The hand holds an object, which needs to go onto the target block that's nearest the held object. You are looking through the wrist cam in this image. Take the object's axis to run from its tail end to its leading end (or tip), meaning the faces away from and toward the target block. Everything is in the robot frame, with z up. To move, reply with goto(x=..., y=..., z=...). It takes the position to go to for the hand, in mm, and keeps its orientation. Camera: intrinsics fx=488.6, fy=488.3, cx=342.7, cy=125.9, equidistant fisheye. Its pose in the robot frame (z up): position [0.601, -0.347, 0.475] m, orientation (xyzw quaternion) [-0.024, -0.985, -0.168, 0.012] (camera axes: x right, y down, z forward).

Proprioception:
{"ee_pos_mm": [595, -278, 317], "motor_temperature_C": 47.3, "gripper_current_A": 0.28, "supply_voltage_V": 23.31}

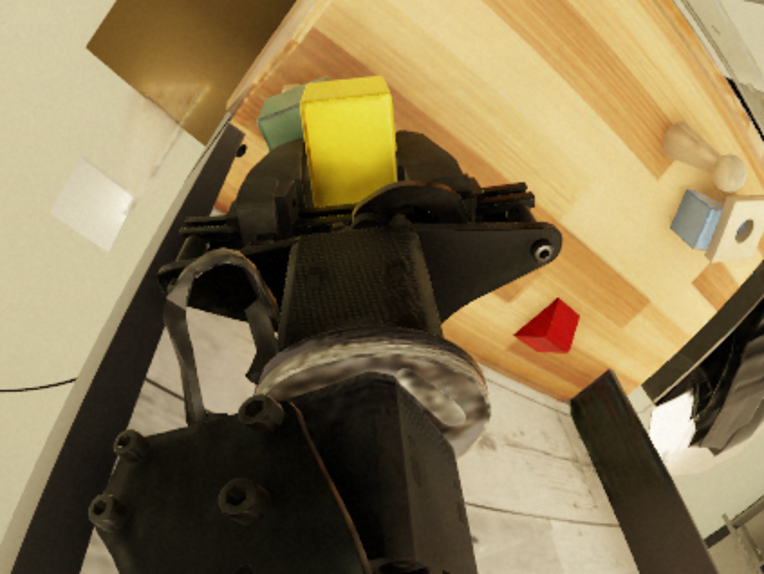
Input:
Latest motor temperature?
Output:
47.3 C
